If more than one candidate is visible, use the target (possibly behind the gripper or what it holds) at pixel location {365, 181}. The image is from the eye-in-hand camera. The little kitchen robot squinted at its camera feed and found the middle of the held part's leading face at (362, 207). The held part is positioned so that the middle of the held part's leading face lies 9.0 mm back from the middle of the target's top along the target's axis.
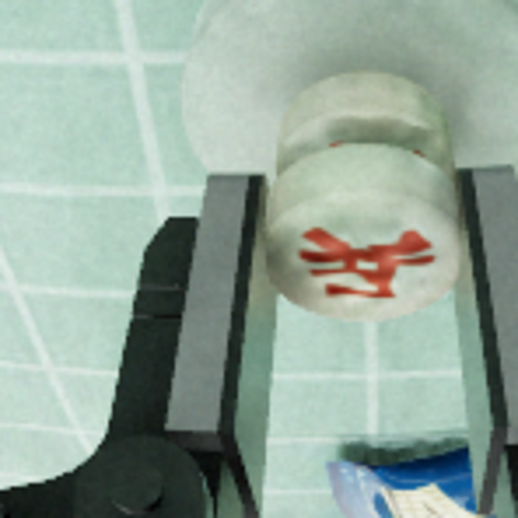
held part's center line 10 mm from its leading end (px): (363, 268)
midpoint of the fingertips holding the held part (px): (362, 259)
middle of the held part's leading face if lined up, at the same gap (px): (366, 230)
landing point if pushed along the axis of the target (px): (362, 158)

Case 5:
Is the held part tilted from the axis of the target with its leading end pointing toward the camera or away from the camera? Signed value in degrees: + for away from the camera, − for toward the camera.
-1

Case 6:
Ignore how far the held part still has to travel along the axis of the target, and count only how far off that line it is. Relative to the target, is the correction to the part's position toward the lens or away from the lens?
Away from the lens
